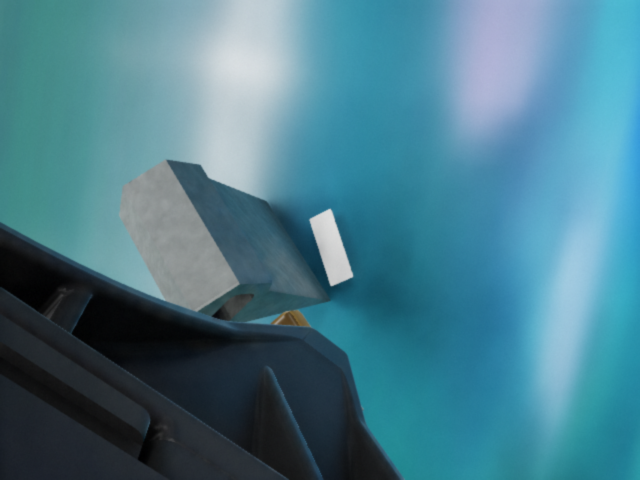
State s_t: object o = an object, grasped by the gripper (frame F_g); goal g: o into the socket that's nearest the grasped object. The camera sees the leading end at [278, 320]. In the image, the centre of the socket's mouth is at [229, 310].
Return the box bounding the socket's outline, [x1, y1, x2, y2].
[201, 293, 257, 327]

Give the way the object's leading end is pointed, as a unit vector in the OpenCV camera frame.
[-0.55, -0.78, 0.30]

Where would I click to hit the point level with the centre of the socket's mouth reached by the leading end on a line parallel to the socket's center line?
[258, 287]

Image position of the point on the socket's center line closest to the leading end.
[248, 342]

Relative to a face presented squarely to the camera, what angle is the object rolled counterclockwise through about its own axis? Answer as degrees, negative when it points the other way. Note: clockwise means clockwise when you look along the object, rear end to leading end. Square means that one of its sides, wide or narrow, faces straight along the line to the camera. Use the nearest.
+26

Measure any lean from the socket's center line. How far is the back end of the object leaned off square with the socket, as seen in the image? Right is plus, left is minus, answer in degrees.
2°

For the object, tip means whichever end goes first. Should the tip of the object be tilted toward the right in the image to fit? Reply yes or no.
yes

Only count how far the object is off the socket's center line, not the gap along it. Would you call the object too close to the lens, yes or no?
Yes

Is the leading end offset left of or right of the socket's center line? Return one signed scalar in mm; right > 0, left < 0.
+8.6

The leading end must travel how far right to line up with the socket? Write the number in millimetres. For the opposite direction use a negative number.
-8.6

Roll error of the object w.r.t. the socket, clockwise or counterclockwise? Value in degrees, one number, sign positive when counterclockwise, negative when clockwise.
-6

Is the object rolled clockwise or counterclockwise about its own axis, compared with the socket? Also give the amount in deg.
Clockwise, 6°
